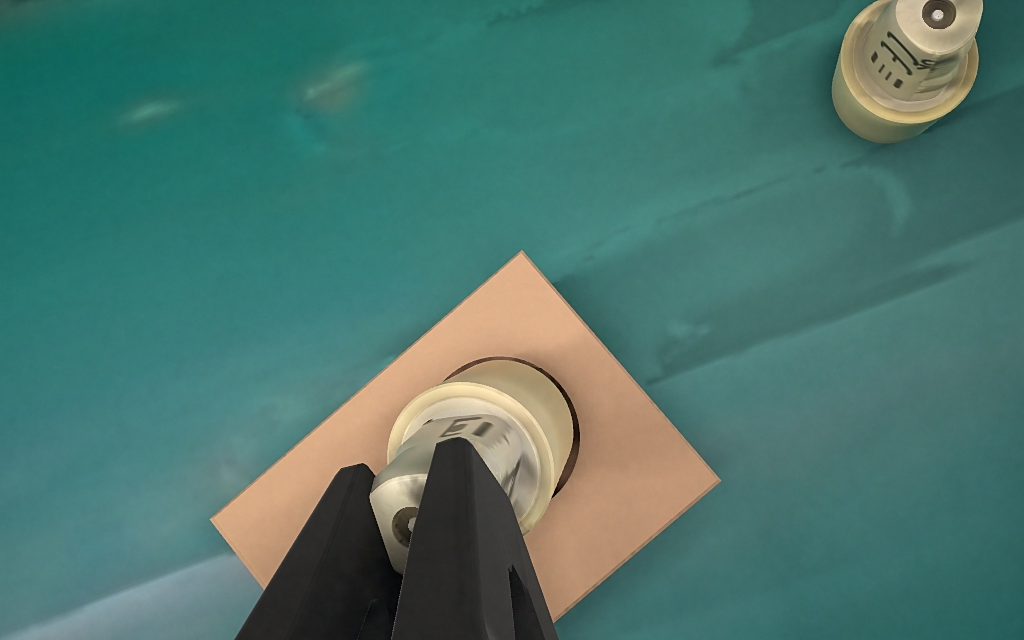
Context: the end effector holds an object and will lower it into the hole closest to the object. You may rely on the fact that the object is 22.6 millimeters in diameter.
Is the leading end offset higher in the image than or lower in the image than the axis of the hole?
higher
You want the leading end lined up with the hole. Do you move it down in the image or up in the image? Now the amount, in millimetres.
down, 1.4 mm
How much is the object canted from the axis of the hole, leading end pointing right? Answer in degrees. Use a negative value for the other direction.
7.4
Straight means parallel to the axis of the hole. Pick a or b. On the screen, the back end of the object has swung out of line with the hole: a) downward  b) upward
a
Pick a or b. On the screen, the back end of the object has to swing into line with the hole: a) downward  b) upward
b
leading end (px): [506, 426]
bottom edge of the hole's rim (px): [500, 517]
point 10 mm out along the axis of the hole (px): [491, 436]
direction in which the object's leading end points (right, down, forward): [0.24, -0.18, 0.95]
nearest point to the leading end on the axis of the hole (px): [495, 436]
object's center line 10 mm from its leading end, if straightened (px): [497, 426]
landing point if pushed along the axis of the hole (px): [511, 426]
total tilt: 17.6 degrees
